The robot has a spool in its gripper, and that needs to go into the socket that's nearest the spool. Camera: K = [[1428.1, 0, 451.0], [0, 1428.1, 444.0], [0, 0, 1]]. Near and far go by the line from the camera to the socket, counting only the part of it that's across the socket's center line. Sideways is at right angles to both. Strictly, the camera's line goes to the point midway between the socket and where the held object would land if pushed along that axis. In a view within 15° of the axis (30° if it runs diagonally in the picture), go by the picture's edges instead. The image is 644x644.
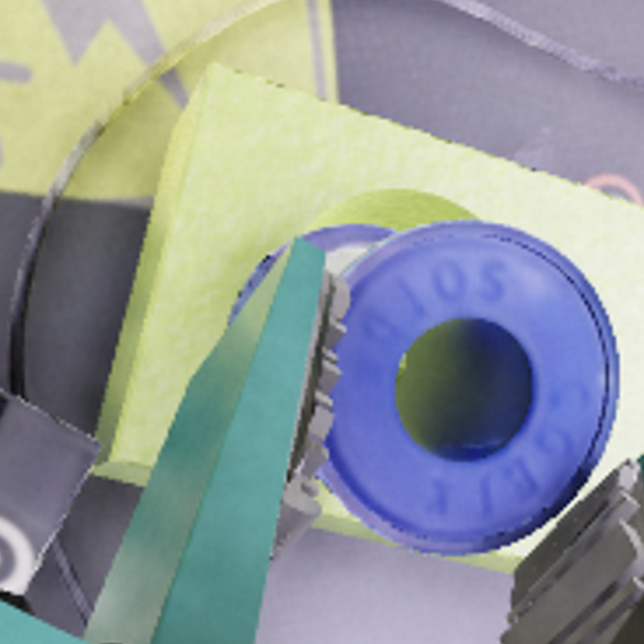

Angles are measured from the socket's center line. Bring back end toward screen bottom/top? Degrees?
Toward screen top, 10.7°
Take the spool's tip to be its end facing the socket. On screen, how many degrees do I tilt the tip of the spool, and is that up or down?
10.7°, down
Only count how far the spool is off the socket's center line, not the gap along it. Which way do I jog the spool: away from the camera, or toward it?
away
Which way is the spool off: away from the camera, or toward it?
toward
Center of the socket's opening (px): [407, 318]
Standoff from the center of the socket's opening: 8.7 mm
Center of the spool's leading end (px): [353, 353]
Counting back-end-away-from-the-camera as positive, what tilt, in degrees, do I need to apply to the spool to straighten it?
5.9 degrees
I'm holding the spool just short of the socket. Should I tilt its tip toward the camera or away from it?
Toward the camera.
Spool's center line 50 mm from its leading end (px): [457, 391]
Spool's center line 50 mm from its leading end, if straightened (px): [463, 302]
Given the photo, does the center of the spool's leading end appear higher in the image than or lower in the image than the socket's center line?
Lower
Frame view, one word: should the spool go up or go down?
up
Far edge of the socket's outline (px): [517, 266]
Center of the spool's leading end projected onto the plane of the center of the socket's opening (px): [338, 359]
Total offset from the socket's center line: 13.3 mm
